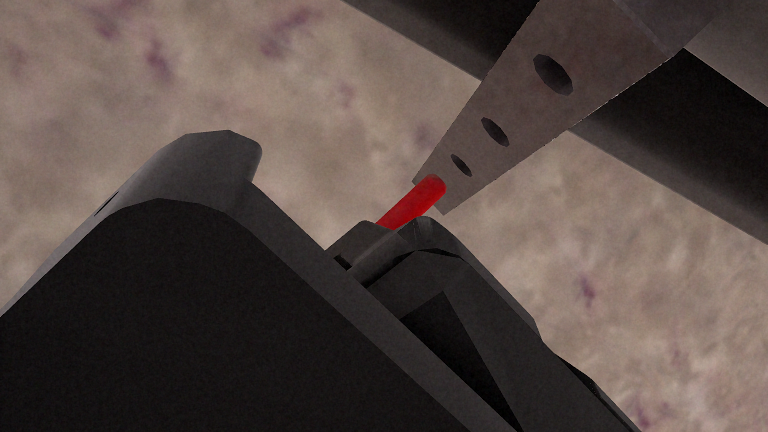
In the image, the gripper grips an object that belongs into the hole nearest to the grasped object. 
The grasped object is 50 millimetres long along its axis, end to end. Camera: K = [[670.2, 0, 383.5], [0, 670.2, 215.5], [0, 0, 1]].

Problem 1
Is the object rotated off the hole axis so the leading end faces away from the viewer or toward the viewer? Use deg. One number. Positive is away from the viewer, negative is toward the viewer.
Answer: +0.7

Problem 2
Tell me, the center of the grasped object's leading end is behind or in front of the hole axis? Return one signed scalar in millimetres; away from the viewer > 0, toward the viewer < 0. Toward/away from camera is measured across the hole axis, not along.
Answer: +2.1

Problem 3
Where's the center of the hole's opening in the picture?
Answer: (495, 132)

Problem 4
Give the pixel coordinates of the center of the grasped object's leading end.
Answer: (441, 179)

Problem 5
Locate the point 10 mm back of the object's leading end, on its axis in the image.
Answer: (410, 208)

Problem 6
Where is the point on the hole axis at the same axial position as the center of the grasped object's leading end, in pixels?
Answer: (444, 179)

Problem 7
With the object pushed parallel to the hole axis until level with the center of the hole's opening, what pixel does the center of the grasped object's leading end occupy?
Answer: (491, 133)
